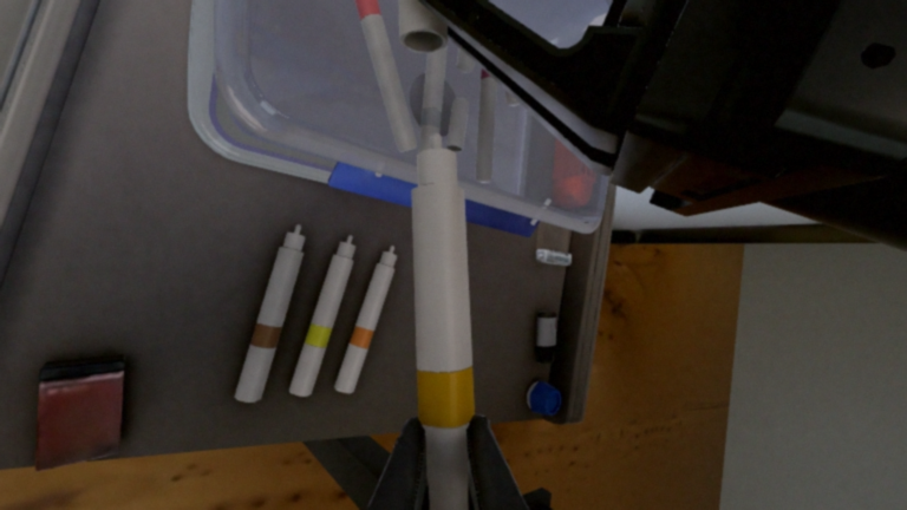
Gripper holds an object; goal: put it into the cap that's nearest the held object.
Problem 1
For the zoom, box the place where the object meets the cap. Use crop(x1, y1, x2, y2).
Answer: crop(240, 0, 650, 410)
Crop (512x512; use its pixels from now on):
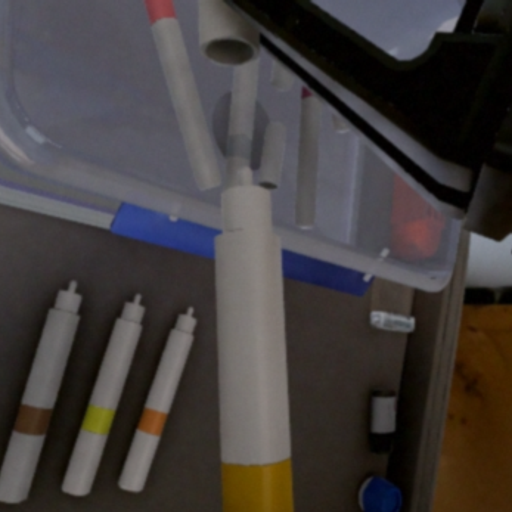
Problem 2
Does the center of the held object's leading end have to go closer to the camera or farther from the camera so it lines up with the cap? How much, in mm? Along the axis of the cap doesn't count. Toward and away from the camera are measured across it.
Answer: 9.5 mm farther
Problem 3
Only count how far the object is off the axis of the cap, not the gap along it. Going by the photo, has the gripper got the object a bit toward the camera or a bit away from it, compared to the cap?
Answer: A bit toward the camera, 9.5 mm.
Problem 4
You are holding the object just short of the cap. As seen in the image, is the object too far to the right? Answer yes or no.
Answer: Yes
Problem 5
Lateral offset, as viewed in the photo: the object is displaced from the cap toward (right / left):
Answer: Right
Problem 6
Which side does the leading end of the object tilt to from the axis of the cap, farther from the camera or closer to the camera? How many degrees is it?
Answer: 9.7° farther
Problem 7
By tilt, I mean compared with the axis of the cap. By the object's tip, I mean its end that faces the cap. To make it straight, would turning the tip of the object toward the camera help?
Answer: Yes
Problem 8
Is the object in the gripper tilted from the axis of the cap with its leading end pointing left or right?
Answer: Left
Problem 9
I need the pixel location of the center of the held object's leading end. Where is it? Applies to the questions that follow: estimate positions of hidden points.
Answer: (244, 166)
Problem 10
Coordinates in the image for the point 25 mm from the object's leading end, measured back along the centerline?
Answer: (249, 282)
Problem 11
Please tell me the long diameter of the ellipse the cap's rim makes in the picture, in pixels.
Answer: 49
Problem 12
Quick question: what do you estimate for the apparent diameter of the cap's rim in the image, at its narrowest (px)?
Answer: 25
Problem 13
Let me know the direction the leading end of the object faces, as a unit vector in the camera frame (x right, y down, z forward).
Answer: [-0.04, -0.99, 0.12]
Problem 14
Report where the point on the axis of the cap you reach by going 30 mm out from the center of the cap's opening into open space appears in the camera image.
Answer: (230, 185)
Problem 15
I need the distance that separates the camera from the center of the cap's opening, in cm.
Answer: 12.4 cm
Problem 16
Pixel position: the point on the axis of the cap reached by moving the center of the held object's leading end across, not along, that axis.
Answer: (230, 177)
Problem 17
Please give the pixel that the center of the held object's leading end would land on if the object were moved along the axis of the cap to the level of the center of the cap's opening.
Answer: (243, 29)
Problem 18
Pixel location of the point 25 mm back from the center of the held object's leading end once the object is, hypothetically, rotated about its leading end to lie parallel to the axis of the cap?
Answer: (245, 284)
